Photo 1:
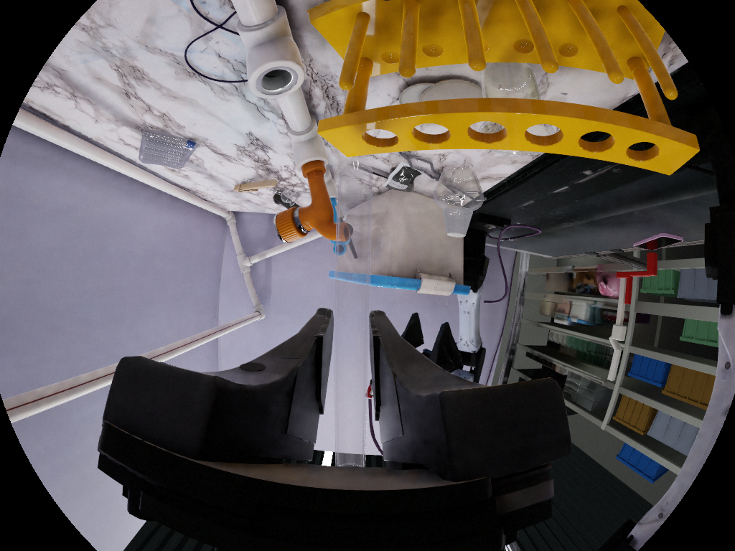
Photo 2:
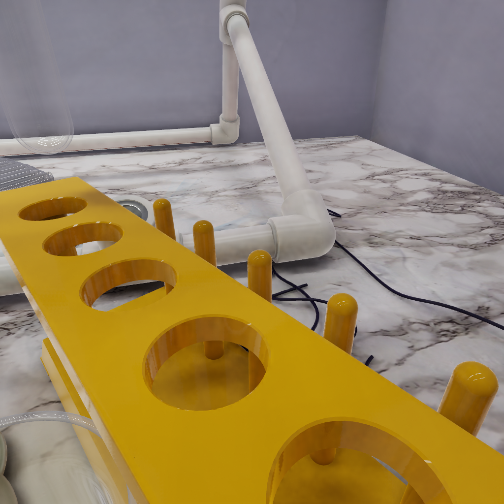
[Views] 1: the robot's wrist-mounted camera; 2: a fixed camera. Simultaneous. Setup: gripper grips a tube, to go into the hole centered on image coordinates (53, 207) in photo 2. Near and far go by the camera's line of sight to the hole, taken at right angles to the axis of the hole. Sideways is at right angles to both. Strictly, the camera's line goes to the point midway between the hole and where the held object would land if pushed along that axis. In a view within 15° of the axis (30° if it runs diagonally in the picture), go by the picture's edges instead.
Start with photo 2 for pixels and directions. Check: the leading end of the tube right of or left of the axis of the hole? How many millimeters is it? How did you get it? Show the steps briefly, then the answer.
Leading end at [51, 153], hole at [53, 207]
Gap along the axis ≈ 16.6 mm
Pushed straight in, it lands at [64, 195]
Its miss has a component of 13.1 px right
Scale that way ≈ 2.98 px/mm
Offset = 13.1 / 2.98 = 4.4 mm
=> Right, 4.4 mm
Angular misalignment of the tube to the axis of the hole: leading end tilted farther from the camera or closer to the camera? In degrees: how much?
Farther, 5°
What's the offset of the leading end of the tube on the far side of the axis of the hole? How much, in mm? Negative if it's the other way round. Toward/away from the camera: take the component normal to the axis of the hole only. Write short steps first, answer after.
Photo 2: leading end at [51, 153], hole at [53, 207]
Photo 1: leading end at [356, 159], hole at [380, 138]
Let g be the gap along the axis, d the offset away from photo 2's camera, and s the offset to the right in photo 2
s ≈ 4.4 mm
In photo 2 it looks 19.5 mm out along the axis: 0.95 g + 0.32 d - 0.01 s = 19.5
In photo 1 it looks -12.5 mm across the axis (right is positive): -0.96 d - 0.28 s = -12.5
Solving: g = 16.6 mm, d = 11.7 mm
=> 11.7
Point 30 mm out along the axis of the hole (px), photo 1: [374, 182]
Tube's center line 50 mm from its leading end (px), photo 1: [353, 241]
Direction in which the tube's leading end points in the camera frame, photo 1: [0.02, -1.00, 0.01]
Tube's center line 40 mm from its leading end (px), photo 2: [10, 23]
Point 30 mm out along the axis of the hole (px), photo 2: [26, 120]
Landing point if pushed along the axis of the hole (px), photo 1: [359, 135]
